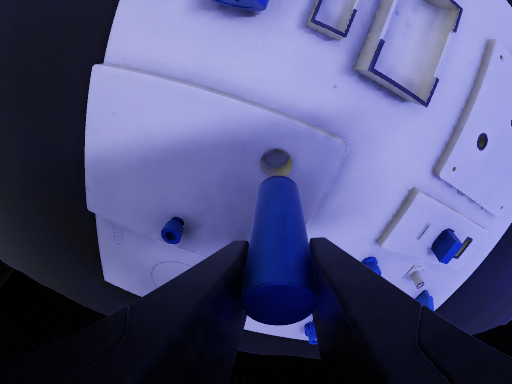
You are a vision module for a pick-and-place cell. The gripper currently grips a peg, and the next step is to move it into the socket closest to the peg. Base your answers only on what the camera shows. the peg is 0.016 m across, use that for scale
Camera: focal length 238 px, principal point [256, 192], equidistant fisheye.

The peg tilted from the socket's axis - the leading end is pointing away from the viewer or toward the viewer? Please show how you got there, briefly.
Leading end at [278, 194]
30 mm back along its center line: [278, 246]
If it were straight, that would be at [279, 249]
The difference has a component of 2.2 px toward the viewer
At about 2.73 px/mm, that's 2.2 / 2.73 = 0.8 mm
Its tail end leans asin(0.8 / 30) = 2° that way, so its leading end points away from the viewer
Final answer: away

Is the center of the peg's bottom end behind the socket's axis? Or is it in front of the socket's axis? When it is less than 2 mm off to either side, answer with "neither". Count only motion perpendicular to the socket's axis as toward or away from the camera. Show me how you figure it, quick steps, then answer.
Leading end at [278, 194], socket at [276, 164]
Gap along the axis ≈ 36.8 mm
Pushed straight in, it lands at [276, 159]
Its miss has a component of 4.5 px toward the viewer
Scale that way ≈ 1.8 px/mm
Offset = 4.5 / 1.8 = 2.5 mm
Final answer: in front

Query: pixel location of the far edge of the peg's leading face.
[278, 212]

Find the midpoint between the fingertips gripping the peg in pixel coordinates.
[284, 249]

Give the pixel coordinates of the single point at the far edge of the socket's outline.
[276, 178]

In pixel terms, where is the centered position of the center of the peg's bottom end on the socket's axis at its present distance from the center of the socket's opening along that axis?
[277, 200]

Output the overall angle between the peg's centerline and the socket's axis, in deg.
2°
